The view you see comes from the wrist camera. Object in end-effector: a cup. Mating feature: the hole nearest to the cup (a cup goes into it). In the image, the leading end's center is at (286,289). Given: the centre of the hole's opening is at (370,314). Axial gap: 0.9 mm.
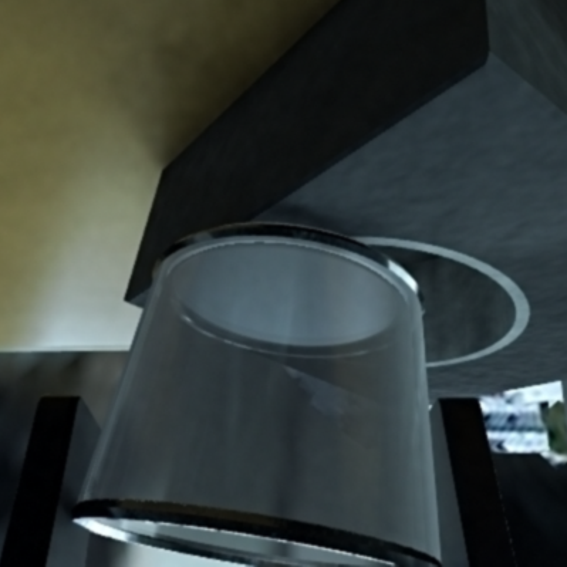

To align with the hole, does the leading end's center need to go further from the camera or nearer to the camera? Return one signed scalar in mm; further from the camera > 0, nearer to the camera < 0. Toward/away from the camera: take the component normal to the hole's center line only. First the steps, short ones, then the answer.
Leading end at (286,289), hole at (370,314)
Gap along the axis ≈ 0.9 mm
Pushed straight in, it lands at (287,285)
Its miss has a component of 19.6 px nearer to the camera
Scale that way ≈ 1.98 px/mm
Offset = 19.6 / 1.98 = 9.9 mm
Answer: 9.9
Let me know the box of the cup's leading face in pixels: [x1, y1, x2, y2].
[161, 217, 418, 340]
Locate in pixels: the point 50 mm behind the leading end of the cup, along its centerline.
(253,546)
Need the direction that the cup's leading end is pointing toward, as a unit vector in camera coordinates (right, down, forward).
[0.14, -0.83, 0.54]
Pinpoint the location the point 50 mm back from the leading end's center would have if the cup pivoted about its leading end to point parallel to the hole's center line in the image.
(251,546)
